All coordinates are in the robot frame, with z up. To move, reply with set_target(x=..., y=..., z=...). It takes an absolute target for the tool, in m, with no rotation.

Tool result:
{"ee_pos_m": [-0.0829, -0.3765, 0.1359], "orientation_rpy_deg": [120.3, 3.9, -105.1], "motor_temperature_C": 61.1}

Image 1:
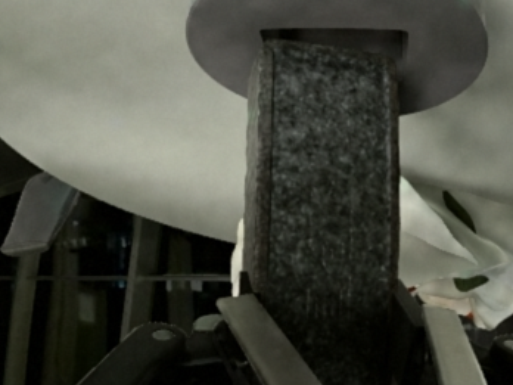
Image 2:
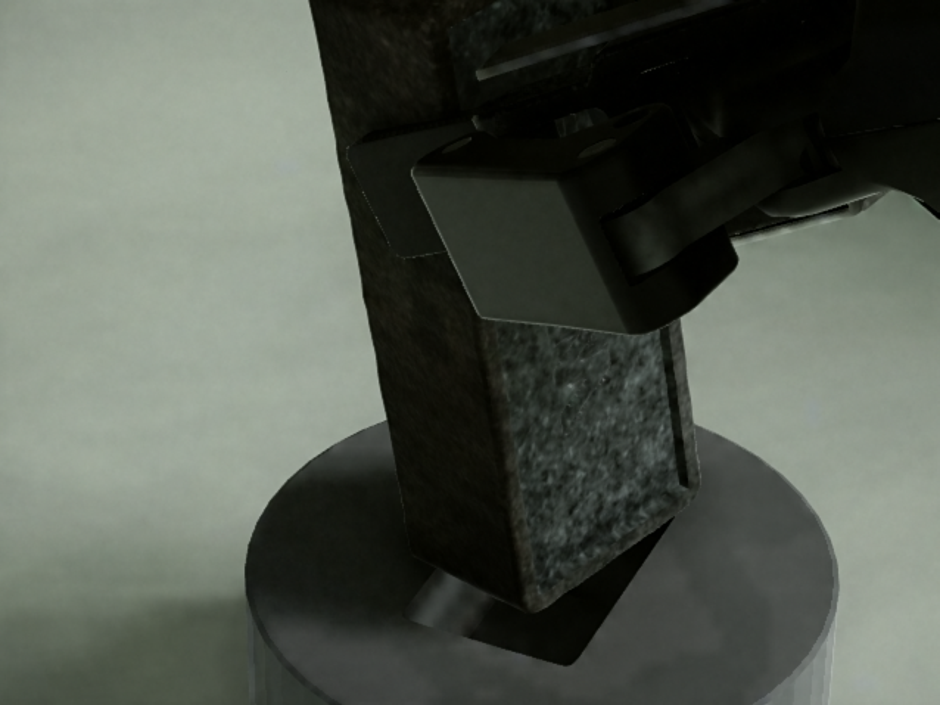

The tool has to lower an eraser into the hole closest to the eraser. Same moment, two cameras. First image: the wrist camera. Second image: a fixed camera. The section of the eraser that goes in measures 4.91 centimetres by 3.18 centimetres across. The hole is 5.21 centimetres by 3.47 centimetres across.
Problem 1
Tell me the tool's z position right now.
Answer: 0.1359 m
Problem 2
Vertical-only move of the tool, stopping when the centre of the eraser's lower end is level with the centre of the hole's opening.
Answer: set_target(x=-0.0829, y=-0.3765, z=0.1322)
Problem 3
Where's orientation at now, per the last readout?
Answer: [120.3, 3.9, -105.1]
